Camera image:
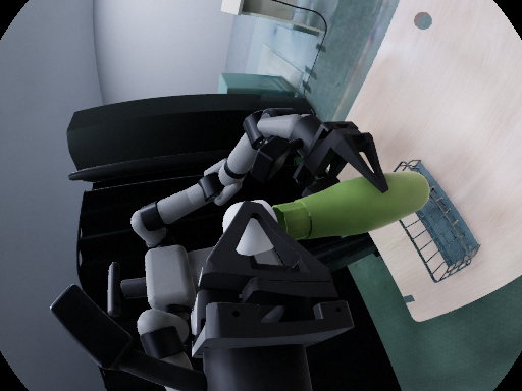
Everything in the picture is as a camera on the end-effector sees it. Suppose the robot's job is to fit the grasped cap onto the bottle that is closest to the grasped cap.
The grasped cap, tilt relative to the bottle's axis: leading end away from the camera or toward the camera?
away
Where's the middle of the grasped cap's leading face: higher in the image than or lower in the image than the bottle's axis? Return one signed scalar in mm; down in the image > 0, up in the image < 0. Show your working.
Leading end at (262, 225), bottle at (277, 224)
Gap along the axis ≈ 19.6 mm
Pushed straight on, it lands at (283, 220)
Its miss has a component of 2.8 px up in the image
Scale that way ≈ 1.1 px/mm
Offset = 2.8 / 1.1 = 2.5 mm
So: -2.5
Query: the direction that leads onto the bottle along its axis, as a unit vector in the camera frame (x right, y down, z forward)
[0.92, -0.14, 0.37]
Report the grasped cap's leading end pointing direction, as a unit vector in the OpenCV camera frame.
[0.81, -0.09, 0.58]
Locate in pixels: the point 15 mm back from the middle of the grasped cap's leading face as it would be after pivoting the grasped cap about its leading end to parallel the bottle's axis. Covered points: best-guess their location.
(245, 228)
